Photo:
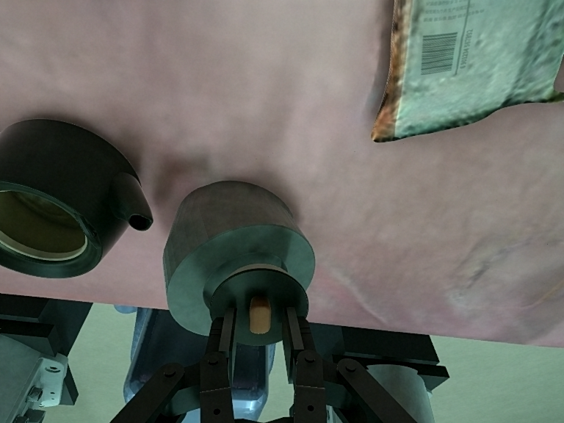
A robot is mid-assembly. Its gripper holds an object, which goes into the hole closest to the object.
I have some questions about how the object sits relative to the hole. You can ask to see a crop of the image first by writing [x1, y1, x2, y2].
[150, 160, 320, 330]
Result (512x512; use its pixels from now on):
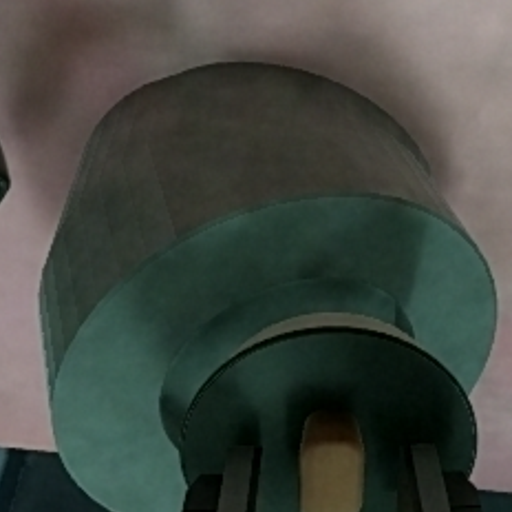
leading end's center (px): (329, 408)
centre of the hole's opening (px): (292, 380)
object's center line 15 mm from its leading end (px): (330, 458)
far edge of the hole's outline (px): (323, 455)
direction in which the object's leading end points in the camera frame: [-0.08, -0.43, 0.90]
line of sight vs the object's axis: 40°
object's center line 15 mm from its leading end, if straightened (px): (352, 463)
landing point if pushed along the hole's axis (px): (305, 352)
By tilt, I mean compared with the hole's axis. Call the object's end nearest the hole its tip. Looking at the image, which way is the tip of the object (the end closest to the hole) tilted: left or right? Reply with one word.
right
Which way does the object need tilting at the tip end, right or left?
Left
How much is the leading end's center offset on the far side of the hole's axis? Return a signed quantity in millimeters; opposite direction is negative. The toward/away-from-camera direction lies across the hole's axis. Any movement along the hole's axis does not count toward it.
-7
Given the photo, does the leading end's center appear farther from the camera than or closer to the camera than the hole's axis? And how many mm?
7 mm closer
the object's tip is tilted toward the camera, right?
no
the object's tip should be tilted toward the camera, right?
yes
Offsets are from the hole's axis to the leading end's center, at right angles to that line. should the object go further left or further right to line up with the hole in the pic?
further left
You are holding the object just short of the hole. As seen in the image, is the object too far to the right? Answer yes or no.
Yes
